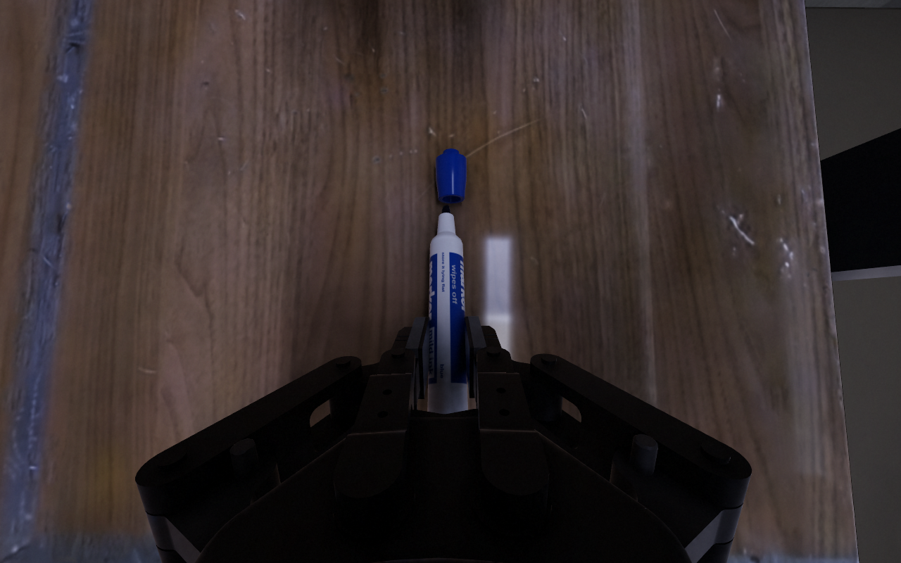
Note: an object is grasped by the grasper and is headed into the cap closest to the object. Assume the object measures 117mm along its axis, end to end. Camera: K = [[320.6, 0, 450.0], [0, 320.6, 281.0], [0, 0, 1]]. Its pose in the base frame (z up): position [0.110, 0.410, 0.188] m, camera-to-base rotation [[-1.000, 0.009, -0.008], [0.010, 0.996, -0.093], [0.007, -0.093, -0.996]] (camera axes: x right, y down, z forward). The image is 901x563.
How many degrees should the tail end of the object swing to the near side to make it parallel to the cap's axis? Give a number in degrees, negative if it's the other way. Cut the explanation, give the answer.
-17
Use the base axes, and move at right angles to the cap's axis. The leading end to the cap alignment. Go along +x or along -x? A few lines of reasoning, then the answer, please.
Move right ≈ 3.7 mm, along [-1.00, 0.00, 0.00]
Move to the far side ≈ -3.3 mm, along [0.00, 0.00, -1.00]
x: 3.7 × -1.0 + -3.3 × 0.0 = -3.7 mm
=> -x
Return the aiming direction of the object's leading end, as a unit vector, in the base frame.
[0.00, -0.95, -0.30]
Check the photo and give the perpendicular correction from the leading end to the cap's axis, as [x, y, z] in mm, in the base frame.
[-3.7, 0.0, 3.3]
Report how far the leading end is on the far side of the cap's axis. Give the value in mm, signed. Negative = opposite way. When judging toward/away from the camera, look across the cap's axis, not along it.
3.3
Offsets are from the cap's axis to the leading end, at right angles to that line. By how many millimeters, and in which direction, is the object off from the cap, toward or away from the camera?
3.3 mm away from the camera
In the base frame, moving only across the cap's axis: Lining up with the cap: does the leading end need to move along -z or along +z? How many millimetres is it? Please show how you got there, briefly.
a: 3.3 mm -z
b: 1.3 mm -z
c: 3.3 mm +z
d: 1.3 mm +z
Move right ≈ 3.7 mm, along [-1.00, 0.00, 0.00]
Move to the far side ≈ -3.3 mm, along [0.00, 0.00, -1.00]
z: 3.7 × 0.0 + -3.3 × -1.0 = 3.3 mm
=> c
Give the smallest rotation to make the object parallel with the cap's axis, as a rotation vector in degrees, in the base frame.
[-17, 0, 0]
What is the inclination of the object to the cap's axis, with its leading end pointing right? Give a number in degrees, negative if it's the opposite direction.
0
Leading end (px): (445, 204)
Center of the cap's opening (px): (451, 199)
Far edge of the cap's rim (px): (451, 202)
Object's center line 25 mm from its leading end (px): (445, 242)
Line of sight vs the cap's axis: 70°
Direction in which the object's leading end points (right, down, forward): [-0.01, -0.92, 0.38]
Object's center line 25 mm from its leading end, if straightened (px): (445, 246)
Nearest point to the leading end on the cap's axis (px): (451, 202)
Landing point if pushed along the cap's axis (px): (445, 201)
